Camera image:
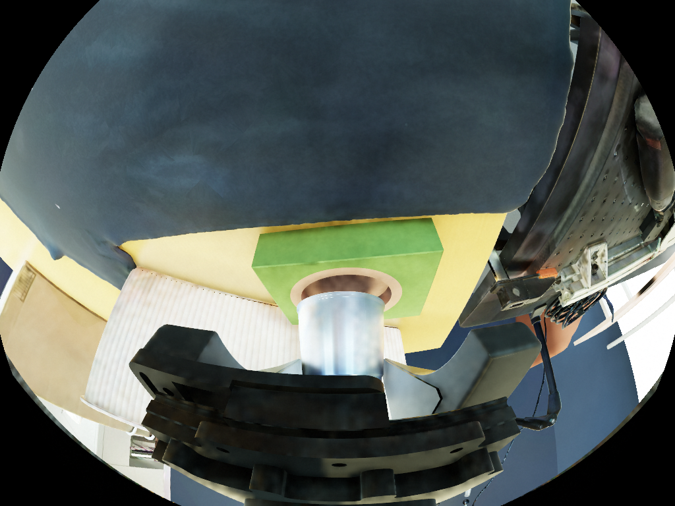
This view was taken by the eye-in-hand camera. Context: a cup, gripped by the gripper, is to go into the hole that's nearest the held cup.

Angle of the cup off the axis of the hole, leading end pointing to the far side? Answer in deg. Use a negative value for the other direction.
-5
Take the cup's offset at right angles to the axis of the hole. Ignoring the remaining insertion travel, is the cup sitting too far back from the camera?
No.
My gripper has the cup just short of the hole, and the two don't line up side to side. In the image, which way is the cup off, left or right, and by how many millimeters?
Left, 4.5 mm
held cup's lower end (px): (340, 308)
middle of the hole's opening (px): (346, 299)
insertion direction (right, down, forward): [-0.01, -0.77, 0.64]
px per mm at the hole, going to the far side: 0.6
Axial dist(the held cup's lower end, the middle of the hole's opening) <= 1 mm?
no
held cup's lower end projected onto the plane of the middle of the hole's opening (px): (340, 297)
